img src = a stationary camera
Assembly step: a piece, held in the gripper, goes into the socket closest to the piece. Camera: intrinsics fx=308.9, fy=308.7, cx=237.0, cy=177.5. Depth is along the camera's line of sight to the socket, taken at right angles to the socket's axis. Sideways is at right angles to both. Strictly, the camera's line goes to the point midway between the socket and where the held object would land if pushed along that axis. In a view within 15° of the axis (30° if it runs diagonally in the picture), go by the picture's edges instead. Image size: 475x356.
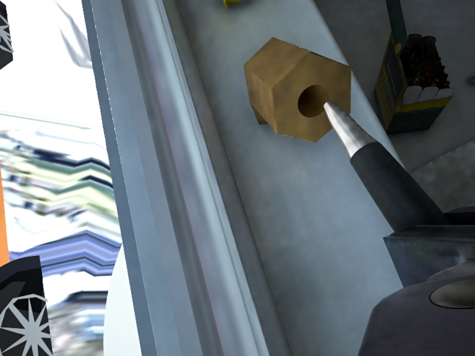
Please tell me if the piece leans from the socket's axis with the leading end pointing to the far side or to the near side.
Near side

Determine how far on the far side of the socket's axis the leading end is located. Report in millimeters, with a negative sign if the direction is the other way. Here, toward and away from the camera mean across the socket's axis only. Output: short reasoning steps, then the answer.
Leading end at (327, 104), socket at (313, 101)
Gap along the axis ≈ 10.3 mm
Pushed straight in, it lands at (314, 95)
Its miss has a component of 2.2 px to the near side
Scale that way ≈ 2.32 px/mm
Offset = 2.2 / 2.32 = 0.9 mm
Answer: -0.9

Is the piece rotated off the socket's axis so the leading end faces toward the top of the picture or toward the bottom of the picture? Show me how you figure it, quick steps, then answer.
Leading end at (327, 104)
30 mm back along its center line: (378, 170)
If it were straight, that would be at (382, 140)
The difference has a component of 28.1 px toward the bottom of the picture
At about 3.88 px/mm, that's 28.1 / 3.88 = 7.2 mm
Its tail end leans asin(7.2 / 30) = 14° that way, so its leading end points toward the top of the picture
Answer: Up
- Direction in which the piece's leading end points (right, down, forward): [-0.31, -0.76, 0.57]
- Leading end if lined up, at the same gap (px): (326, 110)
